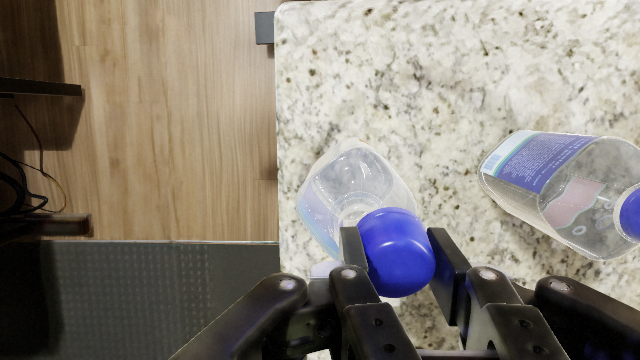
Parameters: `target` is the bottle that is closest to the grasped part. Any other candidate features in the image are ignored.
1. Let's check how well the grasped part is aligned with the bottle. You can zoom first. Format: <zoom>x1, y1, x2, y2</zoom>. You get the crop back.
<zoom>280, 130, 480, 330</zoom>
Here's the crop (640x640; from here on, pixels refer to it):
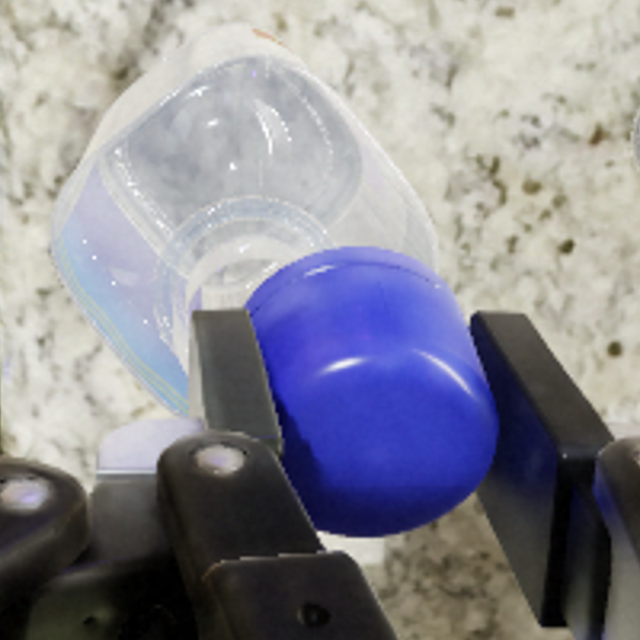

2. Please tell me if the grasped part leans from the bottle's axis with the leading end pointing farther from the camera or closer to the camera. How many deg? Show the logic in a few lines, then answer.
Leading end at (347, 342)
20 mm back along its center line: (373, 445)
If it were straight, that would be at (367, 392)
The difference has a component of 56.0 px farther from the camera
At about 8.16 px/mm, that's 56.0 / 8.16 = 6.9 mm
Its rear end leans asin(6.9 / 20) = 20° that way, so its leading end points closer to the camera
So: 20° closer

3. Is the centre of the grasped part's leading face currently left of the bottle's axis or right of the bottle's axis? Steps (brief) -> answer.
Leading end at (347, 342), bottle at (256, 329)
Gap along the axis ≈ 22.0 mm
Pushed straight on, it lands at (329, 298)
Its miss has a component of 78.6 px right
Scale that way ≈ 6.74 px/mm
Offset = 78.6 / 6.74 = 11.7 mm
So: right

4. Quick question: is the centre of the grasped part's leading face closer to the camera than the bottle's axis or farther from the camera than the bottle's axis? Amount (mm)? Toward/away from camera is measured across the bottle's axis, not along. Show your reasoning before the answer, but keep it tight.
Leading end at (347, 342), bottle at (256, 329)
Gap along the axis ≈ 22.0 mm
Pushed straight on, it lands at (329, 298)
Its miss has a component of 11.6 px closer to the camera
Scale that way ≈ 6.51 px/mm
Offset = 11.6 / 6.51 = 1.8 mm
So: 1.8 mm closer
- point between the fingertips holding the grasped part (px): (350, 375)
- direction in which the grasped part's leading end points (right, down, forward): [-0.01, -0.48, 0.87]
